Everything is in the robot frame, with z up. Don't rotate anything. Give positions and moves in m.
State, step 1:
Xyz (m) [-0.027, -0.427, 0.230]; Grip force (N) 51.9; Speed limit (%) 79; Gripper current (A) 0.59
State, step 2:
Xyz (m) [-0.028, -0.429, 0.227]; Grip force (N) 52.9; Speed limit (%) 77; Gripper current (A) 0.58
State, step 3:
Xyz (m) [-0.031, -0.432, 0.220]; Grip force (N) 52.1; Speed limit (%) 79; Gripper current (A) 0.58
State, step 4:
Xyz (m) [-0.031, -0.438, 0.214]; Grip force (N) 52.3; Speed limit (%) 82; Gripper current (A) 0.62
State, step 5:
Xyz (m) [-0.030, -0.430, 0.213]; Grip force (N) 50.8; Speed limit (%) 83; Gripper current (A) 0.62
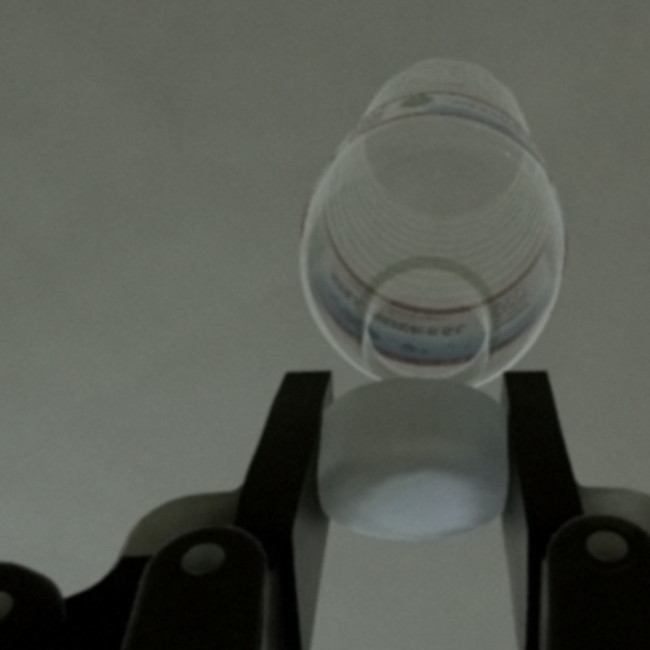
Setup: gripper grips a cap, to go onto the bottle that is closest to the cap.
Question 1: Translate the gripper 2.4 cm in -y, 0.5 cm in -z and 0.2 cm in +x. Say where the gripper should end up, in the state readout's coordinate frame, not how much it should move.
[-0.028, -0.454, 0.208]
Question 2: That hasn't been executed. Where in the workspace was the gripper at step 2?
[-0.028, -0.429, 0.227]
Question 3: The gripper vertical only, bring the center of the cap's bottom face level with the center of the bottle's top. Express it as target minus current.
[0.000, 0.000, -0.025]
